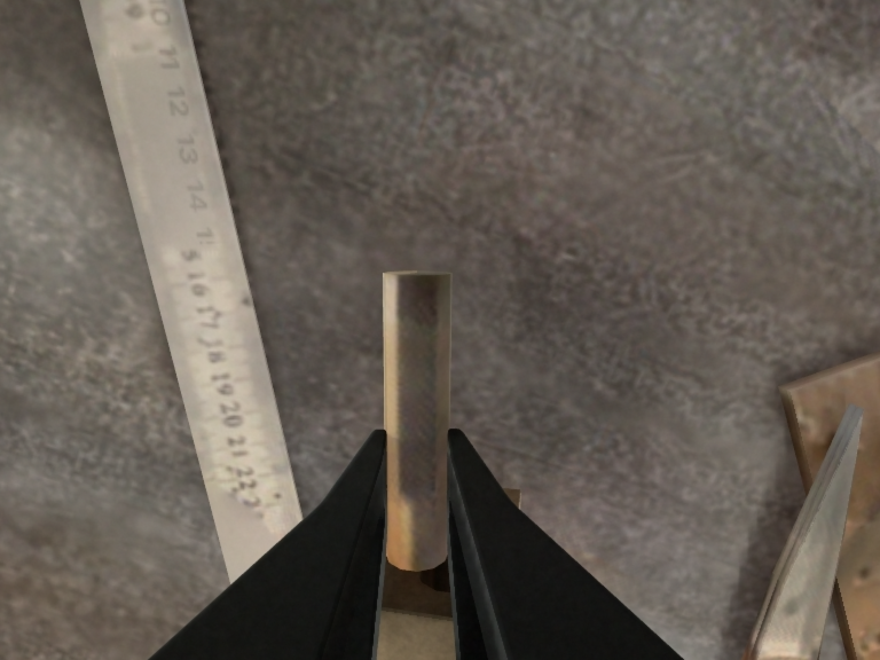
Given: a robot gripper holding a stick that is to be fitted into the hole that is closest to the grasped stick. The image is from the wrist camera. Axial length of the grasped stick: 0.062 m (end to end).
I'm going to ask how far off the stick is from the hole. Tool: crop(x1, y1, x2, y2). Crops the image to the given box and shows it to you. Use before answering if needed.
crop(230, 210, 620, 600)
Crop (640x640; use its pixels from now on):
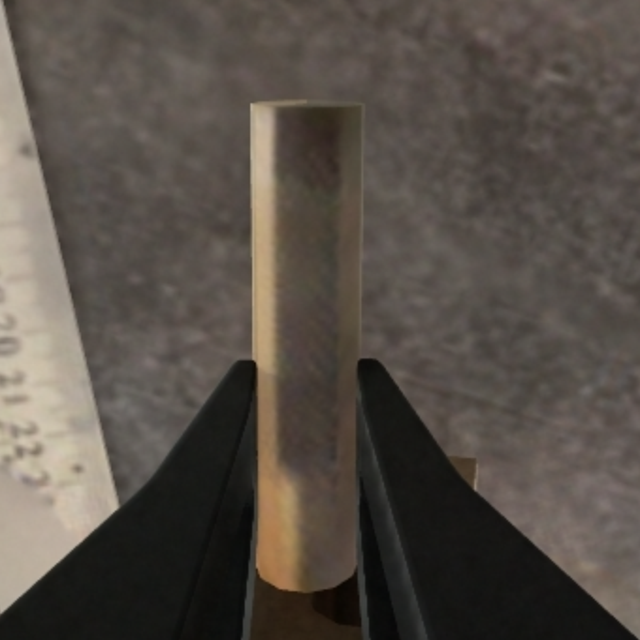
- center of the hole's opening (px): (366, 589)
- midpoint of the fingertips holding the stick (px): (307, 393)
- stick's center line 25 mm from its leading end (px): (306, 387)
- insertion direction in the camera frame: [0.00, 0.98, 0.18]
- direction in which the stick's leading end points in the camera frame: [0.00, 0.98, 0.18]
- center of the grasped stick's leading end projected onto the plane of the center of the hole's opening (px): (307, 594)

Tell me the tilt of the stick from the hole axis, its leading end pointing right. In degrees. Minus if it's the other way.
-0.3

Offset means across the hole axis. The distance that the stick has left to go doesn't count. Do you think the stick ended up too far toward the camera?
Yes

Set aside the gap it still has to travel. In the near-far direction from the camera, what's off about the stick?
It's too near the camera.
